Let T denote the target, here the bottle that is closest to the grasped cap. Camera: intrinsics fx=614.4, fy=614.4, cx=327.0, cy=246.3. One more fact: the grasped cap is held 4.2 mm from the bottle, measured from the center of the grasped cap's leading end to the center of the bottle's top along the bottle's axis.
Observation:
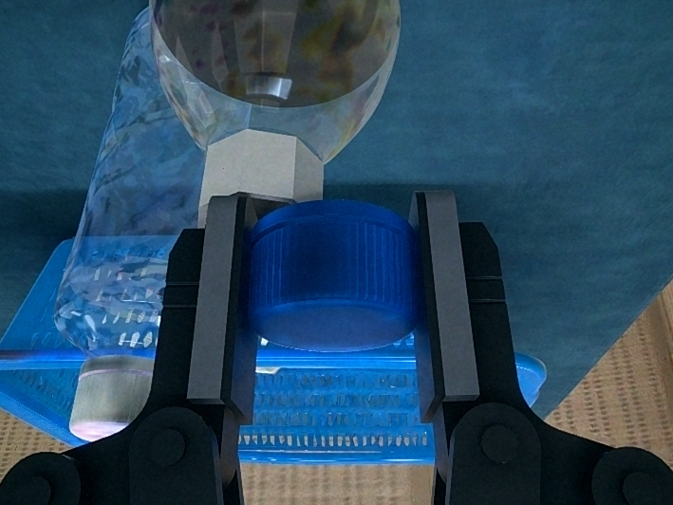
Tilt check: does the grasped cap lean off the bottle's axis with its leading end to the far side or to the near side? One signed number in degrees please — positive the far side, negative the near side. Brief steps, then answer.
If it were straight, the grasped cap would be seen about 59° from end-on
It's seen about 64° from end-on
Its rear end leans 64 - 59 = 5° to the far side, so its leading end points to the near side
Answer: -5
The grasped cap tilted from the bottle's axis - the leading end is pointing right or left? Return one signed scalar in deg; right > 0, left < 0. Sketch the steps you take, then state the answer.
Leading end at (333, 239)
10 mm back along its center line: (332, 288)
If it were straight, that would be at (332, 286)
The difference has a component of 1.0 px right
At about 5.53 px/mm, that's 1.0 / 5.53 = 0.2 mm
Its rear end leans asin(0.2 / 10) = 1° that way, so its leading end points left
Answer: -1
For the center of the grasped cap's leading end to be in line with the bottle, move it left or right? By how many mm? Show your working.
Leading end at (333, 239), bottle at (258, 228)
Gap along the axis ≈ 4.2 mm
Pushed straight on, it lands at (333, 220)
Its miss has a component of 74.0 px right
Scale that way ≈ 5.16 px/mm
Offset = 74.0 / 5.16 = 14.3 mm
Answer: left, 14.3 mm
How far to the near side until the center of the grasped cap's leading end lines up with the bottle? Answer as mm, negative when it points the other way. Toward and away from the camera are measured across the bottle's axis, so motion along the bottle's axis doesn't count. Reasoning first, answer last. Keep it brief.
Leading end at (333, 239), bottle at (258, 228)
Gap along the axis ≈ 4.2 mm
Pushed straight on, it lands at (333, 220)
Its miss has a component of 12.3 px to the near side
Scale that way ≈ 2.77 px/mm
Offset = 12.3 / 2.77 = 4.4 mm
Answer: -4.4
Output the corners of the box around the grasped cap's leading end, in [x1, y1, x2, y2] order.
[251, 198, 414, 271]
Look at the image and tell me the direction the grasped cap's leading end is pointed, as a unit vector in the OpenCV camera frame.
[0.01, -0.90, 0.43]
